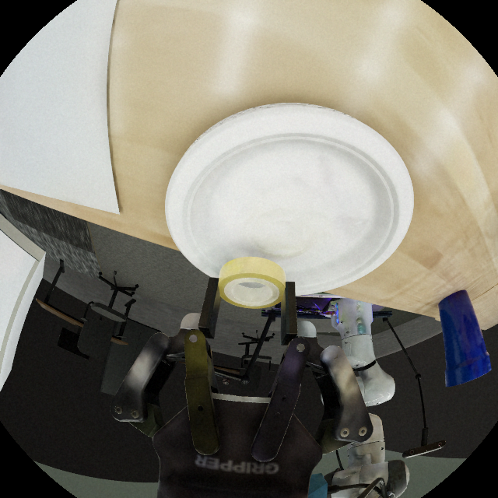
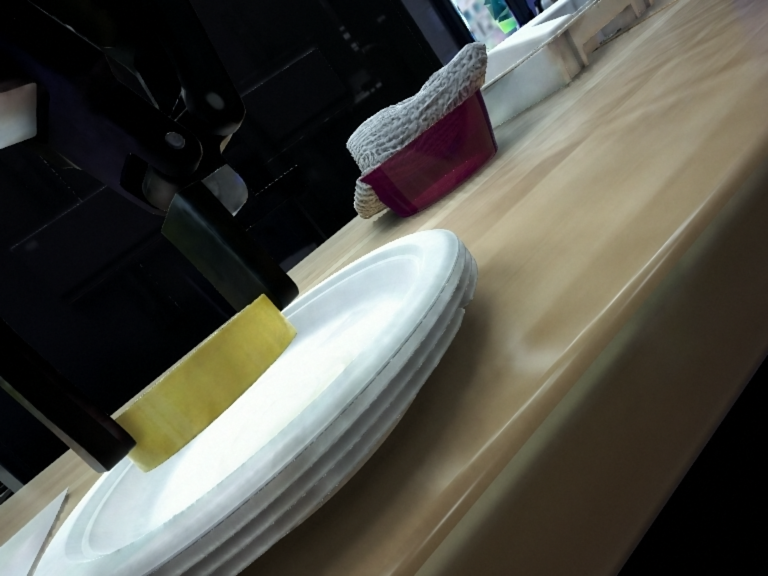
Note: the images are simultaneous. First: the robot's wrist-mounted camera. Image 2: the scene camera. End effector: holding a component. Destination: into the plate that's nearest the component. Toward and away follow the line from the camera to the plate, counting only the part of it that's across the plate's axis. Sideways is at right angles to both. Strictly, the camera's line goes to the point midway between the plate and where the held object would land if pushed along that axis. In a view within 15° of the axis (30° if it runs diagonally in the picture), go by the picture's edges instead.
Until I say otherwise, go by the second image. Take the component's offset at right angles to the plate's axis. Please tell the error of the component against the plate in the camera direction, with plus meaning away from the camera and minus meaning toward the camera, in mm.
-38.2 mm
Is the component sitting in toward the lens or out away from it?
in
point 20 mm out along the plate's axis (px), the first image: (296, 270)
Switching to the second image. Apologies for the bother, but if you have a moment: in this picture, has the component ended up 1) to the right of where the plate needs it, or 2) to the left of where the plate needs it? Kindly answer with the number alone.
2
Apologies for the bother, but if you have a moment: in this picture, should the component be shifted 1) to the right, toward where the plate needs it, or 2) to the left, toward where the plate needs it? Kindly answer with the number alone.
1
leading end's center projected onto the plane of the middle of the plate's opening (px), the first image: (253, 267)
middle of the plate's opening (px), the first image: (294, 241)
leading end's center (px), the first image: (252, 277)
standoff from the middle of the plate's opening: 8.1 mm
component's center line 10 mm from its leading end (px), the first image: (251, 289)
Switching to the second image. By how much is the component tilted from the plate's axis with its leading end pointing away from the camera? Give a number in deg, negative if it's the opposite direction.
-5
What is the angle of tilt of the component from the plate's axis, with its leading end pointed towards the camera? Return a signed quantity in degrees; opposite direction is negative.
5
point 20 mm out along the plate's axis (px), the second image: (218, 321)
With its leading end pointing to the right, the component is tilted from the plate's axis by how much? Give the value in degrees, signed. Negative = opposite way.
1
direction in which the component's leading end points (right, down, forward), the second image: [0.64, 0.75, 0.16]
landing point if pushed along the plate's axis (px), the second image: (247, 418)
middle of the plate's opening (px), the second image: (259, 367)
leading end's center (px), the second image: (225, 394)
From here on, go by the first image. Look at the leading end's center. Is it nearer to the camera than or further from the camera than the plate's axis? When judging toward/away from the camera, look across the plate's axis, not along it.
further
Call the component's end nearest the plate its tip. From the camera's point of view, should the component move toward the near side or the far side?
Toward the near side.
